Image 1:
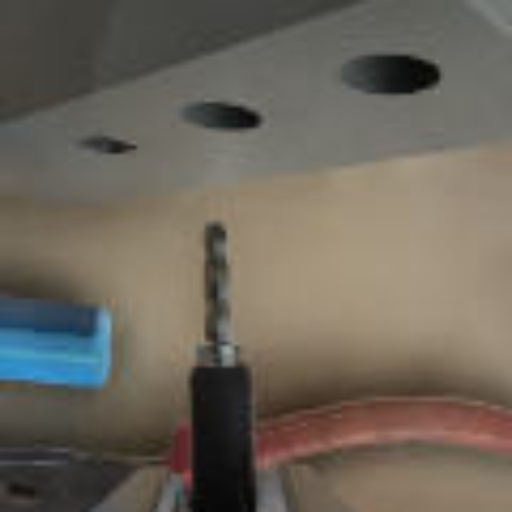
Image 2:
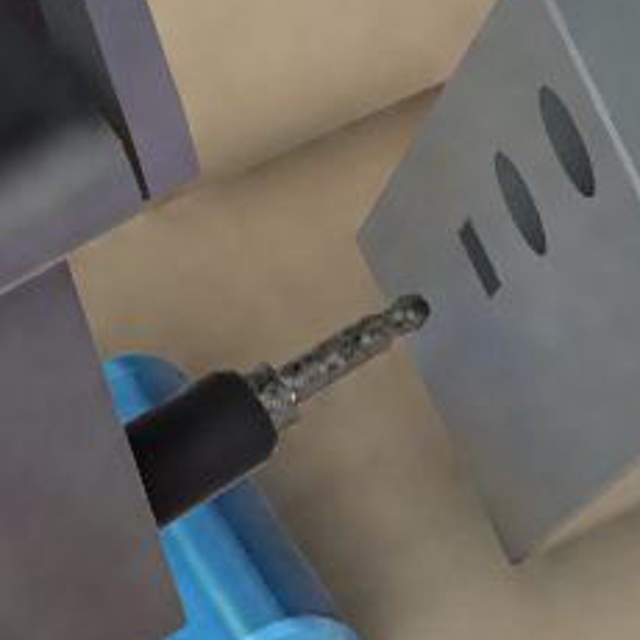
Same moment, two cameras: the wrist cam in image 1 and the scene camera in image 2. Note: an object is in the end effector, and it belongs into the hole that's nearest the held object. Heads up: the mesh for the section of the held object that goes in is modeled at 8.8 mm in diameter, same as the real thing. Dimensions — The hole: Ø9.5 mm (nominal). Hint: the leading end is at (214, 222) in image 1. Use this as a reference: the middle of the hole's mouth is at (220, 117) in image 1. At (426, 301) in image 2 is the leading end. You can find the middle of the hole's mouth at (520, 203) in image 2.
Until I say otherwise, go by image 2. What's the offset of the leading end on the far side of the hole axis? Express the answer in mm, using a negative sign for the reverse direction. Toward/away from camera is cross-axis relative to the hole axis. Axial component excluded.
3.6

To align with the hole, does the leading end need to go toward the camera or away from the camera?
toward

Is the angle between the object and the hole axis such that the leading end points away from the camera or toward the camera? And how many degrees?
away, 1.9 deg

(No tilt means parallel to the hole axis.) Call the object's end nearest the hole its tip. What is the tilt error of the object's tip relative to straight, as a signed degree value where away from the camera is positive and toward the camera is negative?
+1.9°

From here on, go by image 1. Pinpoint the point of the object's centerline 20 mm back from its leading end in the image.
(220, 386)

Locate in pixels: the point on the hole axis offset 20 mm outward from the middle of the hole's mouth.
(209, 304)

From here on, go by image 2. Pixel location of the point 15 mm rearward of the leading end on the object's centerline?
(276, 394)

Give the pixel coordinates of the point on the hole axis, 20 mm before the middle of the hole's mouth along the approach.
(304, 299)

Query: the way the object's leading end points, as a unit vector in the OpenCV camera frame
[0.83, -0.51, 0.22]

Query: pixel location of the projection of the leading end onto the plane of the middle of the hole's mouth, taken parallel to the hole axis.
(531, 254)

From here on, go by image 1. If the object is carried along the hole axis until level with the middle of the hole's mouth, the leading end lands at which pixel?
(219, 132)
